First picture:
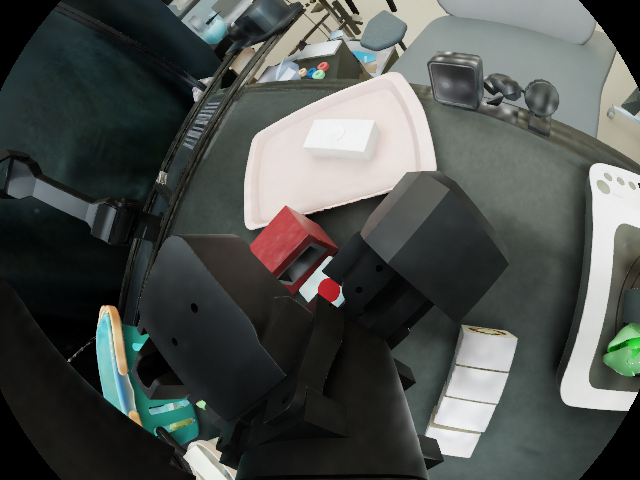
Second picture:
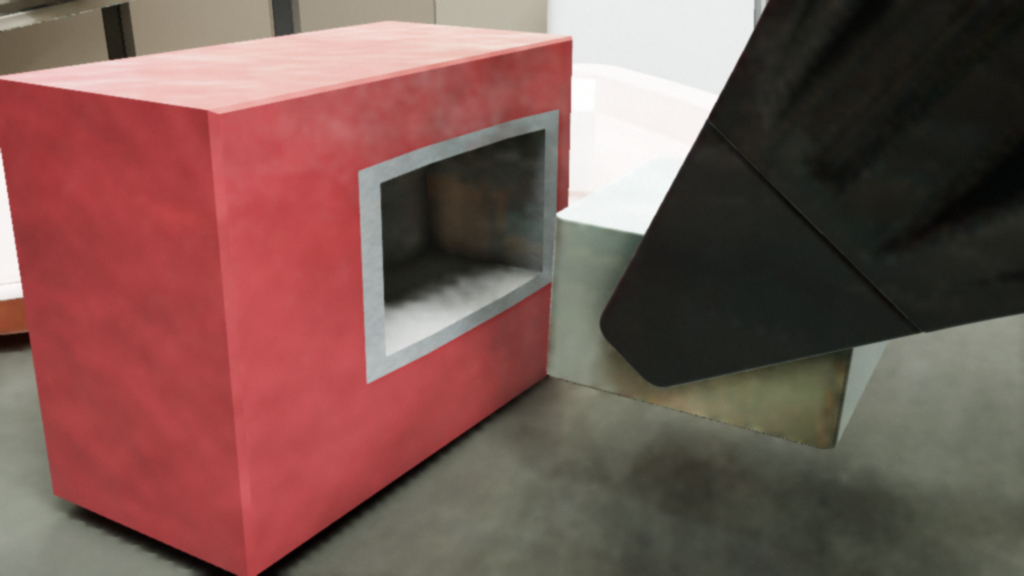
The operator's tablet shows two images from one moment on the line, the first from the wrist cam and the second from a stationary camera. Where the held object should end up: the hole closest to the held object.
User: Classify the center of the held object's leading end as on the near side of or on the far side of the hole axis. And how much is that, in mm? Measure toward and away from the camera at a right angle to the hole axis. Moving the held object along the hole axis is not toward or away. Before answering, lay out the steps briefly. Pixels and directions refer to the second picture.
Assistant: The second picture: leading end at (605, 255), hole at (471, 233)
The first picture: leading end at (319, 274), hole at (300, 265)
Let g be the gap along the axis, d the offset away from the second picture's camera, and s the offset downward in the second picture
s ≈ -0.6 mm
In the second picture it looks 18.7 mm out along the axis: 0.84 g + 0.54 d = 18.7
In the first picture it looks 8.4 mm across the axis (right is positive): 1.0 d + 0.02 s = 8.4
Solving: g = 16.9 mm, d = 8.4 mm
=> 8.4 mm to the far side
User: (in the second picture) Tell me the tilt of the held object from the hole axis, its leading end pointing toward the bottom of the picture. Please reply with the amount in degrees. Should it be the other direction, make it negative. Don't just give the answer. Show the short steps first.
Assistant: Leading end at (605, 255)
10 mm back along its center line: (673, 269)
If it were straight, that would be at (671, 268)
The difference has a component of 1.0 px toward the bottom of the picture
At about 7.42 px/mm, that's 1.0 / 7.42 = 0.1 mm
Its tail end leans asin(0.1 / 10) = 1° that way, so its leading end points toward the top of the picture
=> -1
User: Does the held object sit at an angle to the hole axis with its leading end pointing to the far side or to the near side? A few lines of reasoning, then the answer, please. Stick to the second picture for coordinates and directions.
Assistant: If it were straight, the held object would be seen about 65° from end-on
It's seen about 70° from end-on
Its tail end leans 70 - 65 = 5° to the far side, so its leading end points to the near side
=> near side
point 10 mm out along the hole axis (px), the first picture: (307, 274)
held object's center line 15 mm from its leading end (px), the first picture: (331, 287)
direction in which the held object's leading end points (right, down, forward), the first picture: [-0.62, -0.62, 0.48]
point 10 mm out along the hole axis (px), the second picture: (533, 245)
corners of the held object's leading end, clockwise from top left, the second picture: (551, 216), (659, 153), (646, 285), (541, 375)
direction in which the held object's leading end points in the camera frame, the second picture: [-0.89, -0.20, 0.41]
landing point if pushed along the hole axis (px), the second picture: (503, 235)
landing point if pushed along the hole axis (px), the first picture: (308, 259)
